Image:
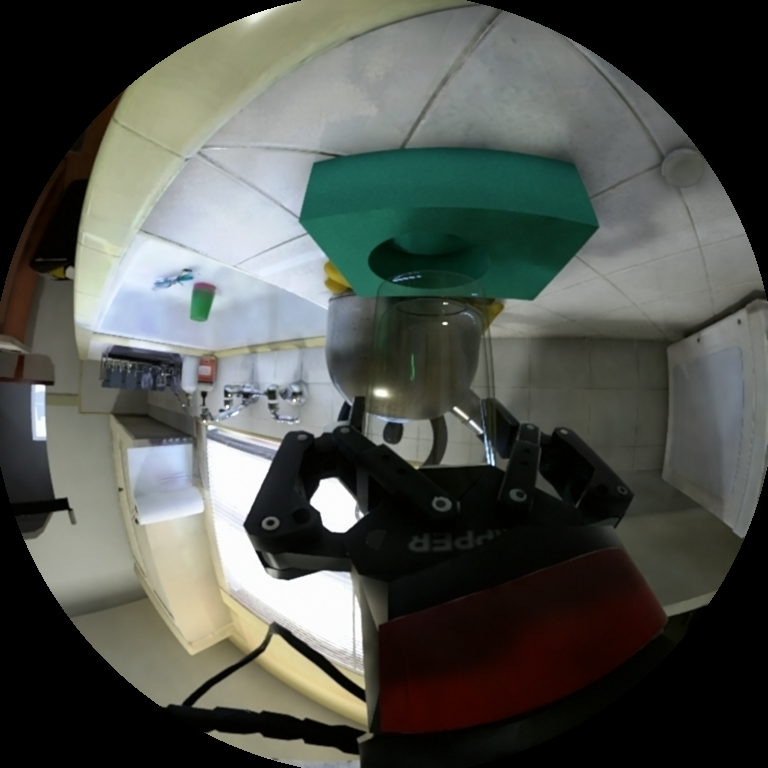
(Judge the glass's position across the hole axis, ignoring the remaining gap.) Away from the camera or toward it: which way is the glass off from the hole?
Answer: away

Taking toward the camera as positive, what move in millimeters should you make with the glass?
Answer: 7.2 mm

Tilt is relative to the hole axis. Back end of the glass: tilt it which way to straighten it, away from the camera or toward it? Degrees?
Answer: Toward the camera, 4°

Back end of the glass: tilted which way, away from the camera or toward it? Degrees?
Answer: Away from the camera, 4°
